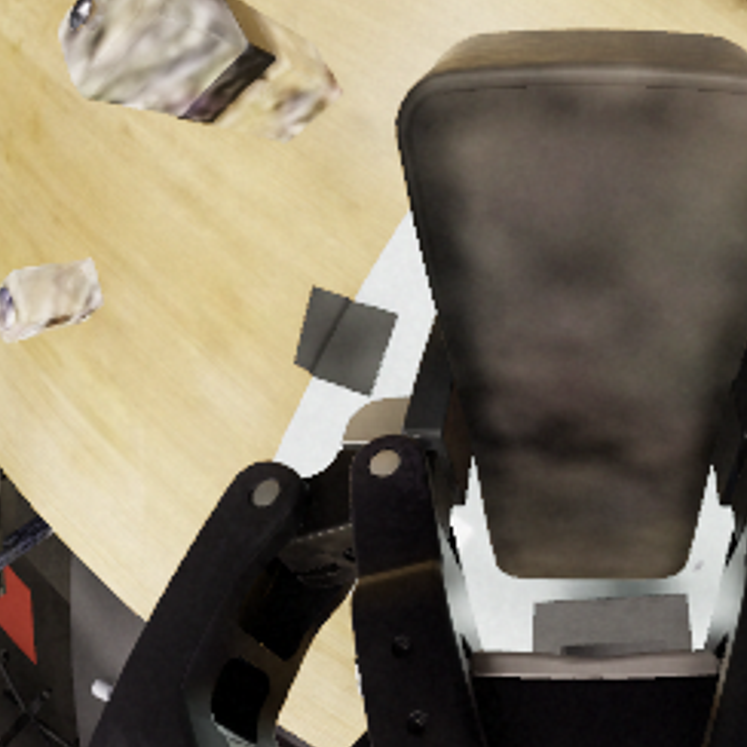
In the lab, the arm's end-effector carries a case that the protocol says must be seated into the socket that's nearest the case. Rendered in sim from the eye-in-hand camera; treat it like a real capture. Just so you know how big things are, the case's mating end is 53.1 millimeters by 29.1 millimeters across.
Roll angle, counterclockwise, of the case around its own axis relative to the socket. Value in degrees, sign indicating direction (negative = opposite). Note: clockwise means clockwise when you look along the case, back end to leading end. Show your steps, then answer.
Across its leading end, its midline runs from (514, 536) to (667, 537)
Matched to the socket, that would run from (513, 537) to (666, 536)
So it's rolled about 1° clockwise
Answer: -1

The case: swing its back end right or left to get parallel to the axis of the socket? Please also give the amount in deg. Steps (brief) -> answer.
Leading end at (590, 537)
50 mm back along its center line: (591, 421)
If it were straight, that would be at (571, 419)
The difference has a component of 20.0 px right
At about 4.58 px/mm, that's 20.0 / 4.58 = 4.4 mm
Its back end leans asin(4.4 / 50) = 5° that way, so its leading end points left
Answer: Left, 5°

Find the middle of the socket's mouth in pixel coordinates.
(615, 670)

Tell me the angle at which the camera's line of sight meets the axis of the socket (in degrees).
18°

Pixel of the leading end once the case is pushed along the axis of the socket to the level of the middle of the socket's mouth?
(613, 672)
